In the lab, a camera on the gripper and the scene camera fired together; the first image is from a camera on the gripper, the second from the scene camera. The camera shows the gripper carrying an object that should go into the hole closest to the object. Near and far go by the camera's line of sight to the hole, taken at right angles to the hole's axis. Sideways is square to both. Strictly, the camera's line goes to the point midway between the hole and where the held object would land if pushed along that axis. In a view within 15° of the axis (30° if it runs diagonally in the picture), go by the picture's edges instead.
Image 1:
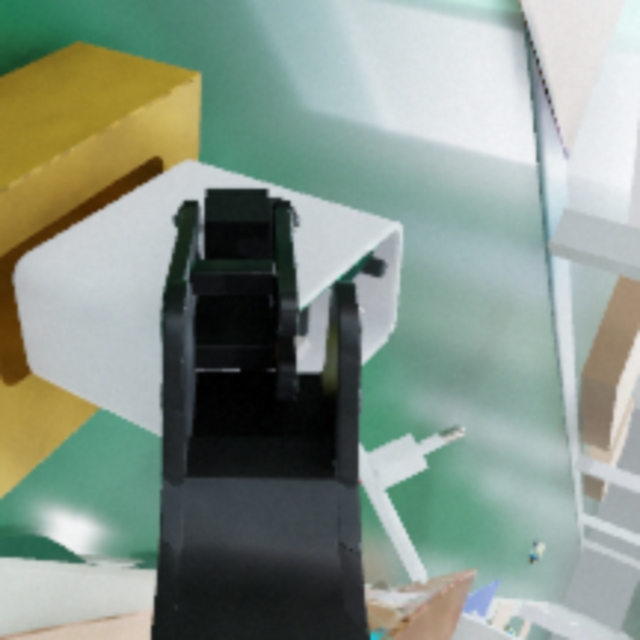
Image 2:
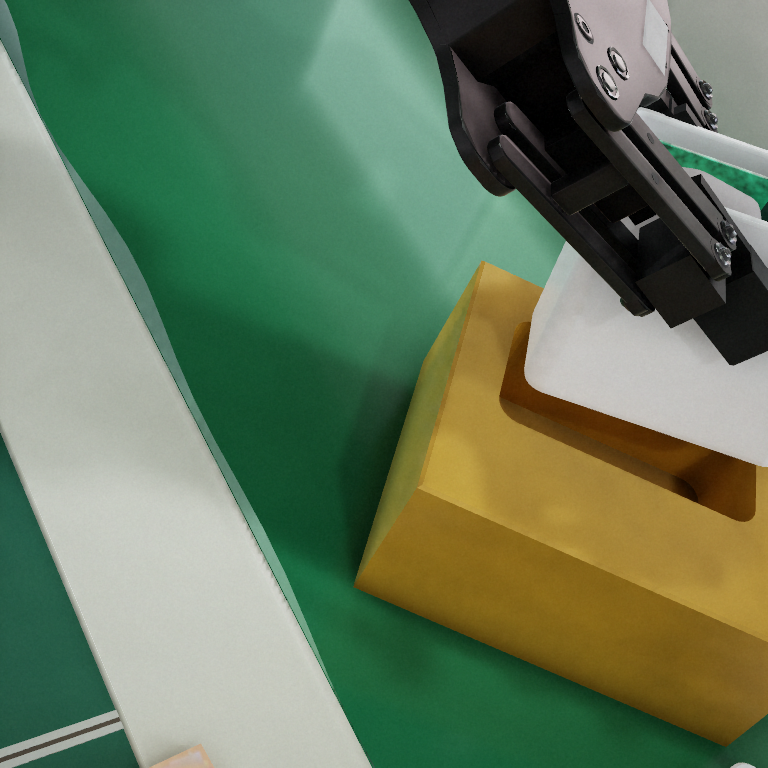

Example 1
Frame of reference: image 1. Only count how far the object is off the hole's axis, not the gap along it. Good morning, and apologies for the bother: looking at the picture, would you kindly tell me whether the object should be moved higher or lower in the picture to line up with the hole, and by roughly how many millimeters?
Lower, by 3.0 mm
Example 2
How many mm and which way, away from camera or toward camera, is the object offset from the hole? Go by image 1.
2.1 mm toward the camera.
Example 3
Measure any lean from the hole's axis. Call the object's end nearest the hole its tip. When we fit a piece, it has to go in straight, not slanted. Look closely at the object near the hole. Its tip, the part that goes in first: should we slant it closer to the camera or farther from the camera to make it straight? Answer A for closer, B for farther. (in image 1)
A
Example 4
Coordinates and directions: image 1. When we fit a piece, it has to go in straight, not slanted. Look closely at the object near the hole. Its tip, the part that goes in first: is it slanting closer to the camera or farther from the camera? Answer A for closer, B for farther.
B
